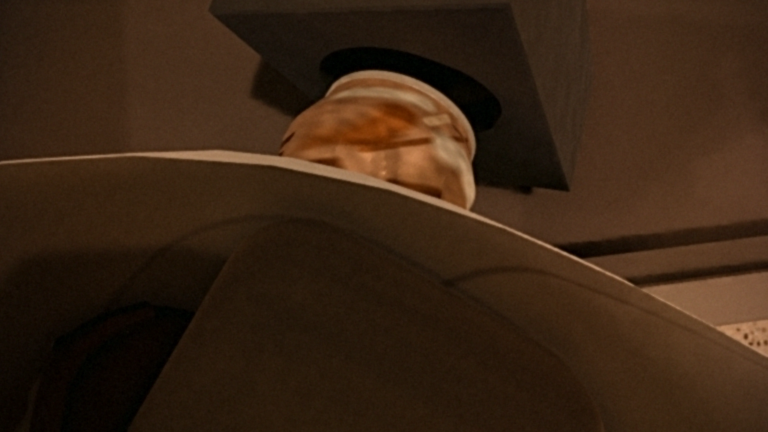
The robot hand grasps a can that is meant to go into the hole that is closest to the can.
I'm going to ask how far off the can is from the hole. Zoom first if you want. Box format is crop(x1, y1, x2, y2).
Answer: crop(260, 0, 640, 380)
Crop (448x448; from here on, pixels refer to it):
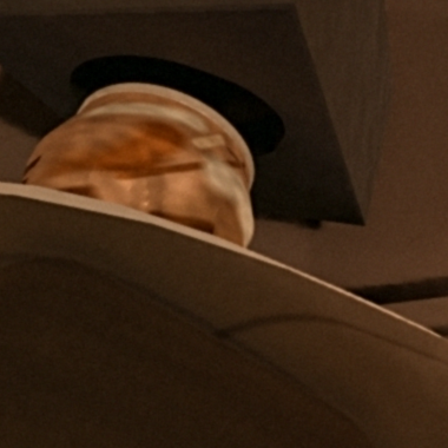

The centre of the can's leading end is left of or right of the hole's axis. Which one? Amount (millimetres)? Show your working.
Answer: Leading end at [163, 154], hole at [175, 115]
Gap along the axis ≈ 13.9 mm
Pushed straight in, it lands at [175, 110]
Its miss has a component of 1.4 px left
Scale that way ≈ 3.33 px/mm
Offset = 1.4 / 3.33 = 0.4 mm
Answer: Left, 0.4 mm

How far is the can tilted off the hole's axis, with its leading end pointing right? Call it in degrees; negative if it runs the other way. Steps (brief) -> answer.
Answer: Leading end at [163, 154]
10 mm back along its center line: [151, 179]
If it were straight, that would be at [154, 185]
The difference has a component of 4.0 px left
At about 3.46 px/mm, that's 4.0 / 3.46 = 1.2 mm
Its back end leans asin(1.2 / 10) = 7° that way, so its leading end points right
Answer: 7

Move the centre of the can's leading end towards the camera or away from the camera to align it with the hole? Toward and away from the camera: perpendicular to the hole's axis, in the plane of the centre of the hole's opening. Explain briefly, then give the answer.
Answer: Leading end at [163, 154], hole at [175, 115]
Gap along the axis ≈ 13.9 mm
Pushed straight in, it lands at [175, 110]
Its miss has a component of 4.3 px towards the camera
Scale that way ≈ 1.3 px/mm
Offset = 4.3 / 1.3 = 3.3 mm
Answer: Away

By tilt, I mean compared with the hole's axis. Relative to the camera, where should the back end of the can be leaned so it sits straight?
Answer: Away from the camera

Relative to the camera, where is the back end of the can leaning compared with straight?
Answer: Toward the camera

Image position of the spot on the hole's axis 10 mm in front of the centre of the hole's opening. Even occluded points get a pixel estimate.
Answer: [167, 145]

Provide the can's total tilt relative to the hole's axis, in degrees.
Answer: 20 degrees
